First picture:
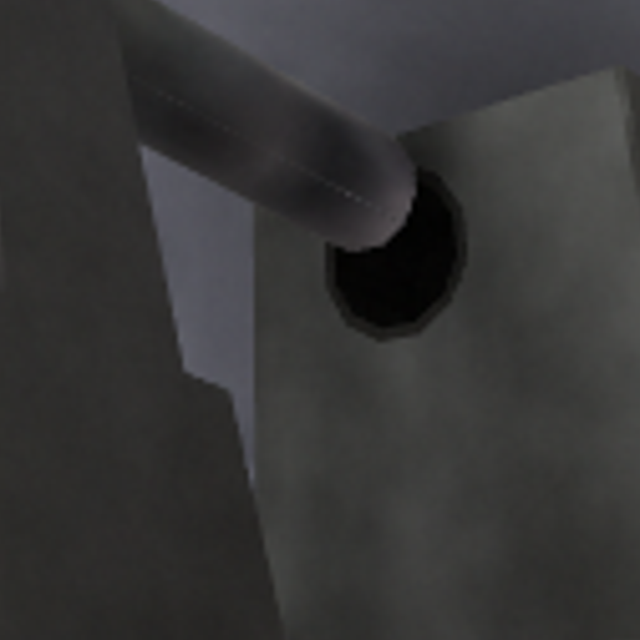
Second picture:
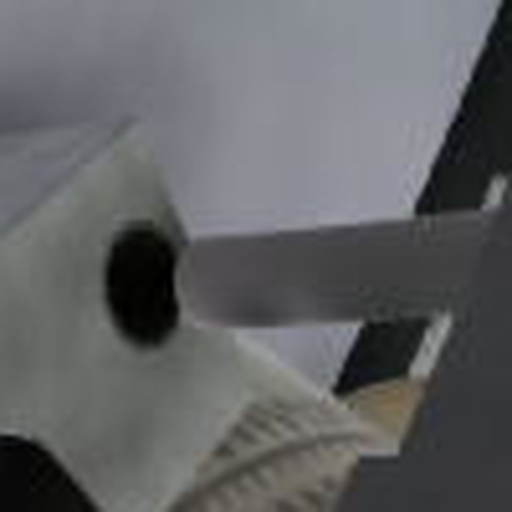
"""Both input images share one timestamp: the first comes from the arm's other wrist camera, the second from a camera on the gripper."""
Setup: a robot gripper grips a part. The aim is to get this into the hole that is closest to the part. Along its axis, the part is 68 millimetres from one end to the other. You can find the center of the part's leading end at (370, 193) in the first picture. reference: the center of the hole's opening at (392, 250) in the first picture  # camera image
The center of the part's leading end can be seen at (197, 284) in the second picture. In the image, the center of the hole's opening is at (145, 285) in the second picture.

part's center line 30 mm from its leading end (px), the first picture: (137, 66)
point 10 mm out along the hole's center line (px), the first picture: (318, 213)
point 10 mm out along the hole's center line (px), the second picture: (210, 281)
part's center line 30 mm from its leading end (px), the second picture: (413, 267)
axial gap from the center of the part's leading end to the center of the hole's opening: 5.3 mm
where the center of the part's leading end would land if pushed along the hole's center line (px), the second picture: (164, 286)
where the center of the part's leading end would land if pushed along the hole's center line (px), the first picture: (408, 213)

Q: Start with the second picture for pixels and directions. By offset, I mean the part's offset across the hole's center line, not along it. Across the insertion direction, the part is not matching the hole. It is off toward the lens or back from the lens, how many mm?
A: Back from the lens, 3.8 mm.

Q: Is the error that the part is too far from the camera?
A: Yes

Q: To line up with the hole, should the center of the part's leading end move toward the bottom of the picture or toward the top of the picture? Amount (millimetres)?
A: up, 0.3 mm
